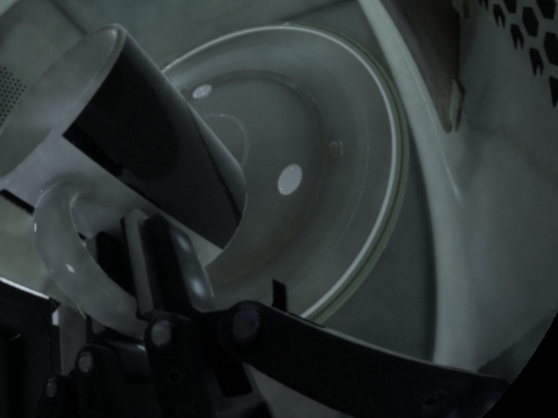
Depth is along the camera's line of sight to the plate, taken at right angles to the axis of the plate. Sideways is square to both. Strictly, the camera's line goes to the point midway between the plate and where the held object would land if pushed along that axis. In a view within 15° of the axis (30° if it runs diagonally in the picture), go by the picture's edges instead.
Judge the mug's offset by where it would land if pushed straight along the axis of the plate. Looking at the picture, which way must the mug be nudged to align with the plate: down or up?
Up
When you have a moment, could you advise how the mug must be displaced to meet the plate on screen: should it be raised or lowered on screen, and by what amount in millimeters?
Raised, 29.6 mm
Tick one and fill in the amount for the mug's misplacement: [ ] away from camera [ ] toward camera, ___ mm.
Toward camera, 38.1 mm
